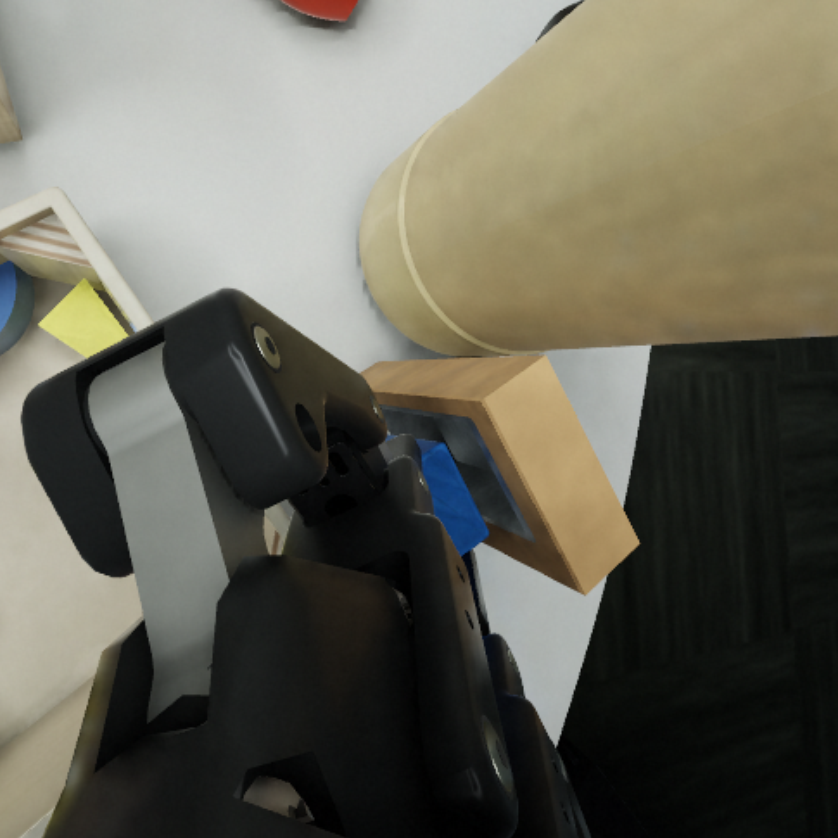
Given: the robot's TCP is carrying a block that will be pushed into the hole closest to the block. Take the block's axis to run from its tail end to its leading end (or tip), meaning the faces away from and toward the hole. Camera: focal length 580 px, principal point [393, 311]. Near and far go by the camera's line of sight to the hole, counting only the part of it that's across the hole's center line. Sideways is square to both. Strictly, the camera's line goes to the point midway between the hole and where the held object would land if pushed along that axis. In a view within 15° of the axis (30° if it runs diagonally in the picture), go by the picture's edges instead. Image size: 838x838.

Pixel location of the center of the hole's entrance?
[439, 461]

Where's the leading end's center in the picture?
[420, 474]

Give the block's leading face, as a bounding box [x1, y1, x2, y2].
[367, 429, 492, 535]

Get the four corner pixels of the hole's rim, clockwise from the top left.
[376, 407], [467, 422], [526, 534], [419, 487]

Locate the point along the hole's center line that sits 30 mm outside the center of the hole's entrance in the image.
[357, 520]

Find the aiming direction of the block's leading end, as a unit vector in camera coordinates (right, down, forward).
[0.81, -0.43, 0.41]

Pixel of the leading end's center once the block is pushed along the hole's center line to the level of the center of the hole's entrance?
[431, 466]

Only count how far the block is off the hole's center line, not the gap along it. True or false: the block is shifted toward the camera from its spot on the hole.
False

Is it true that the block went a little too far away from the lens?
Yes

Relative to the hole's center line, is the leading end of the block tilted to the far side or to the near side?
Far side

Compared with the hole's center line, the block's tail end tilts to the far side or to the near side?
Near side

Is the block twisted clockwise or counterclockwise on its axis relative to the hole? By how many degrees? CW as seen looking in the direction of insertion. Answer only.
Counterclockwise, 2°
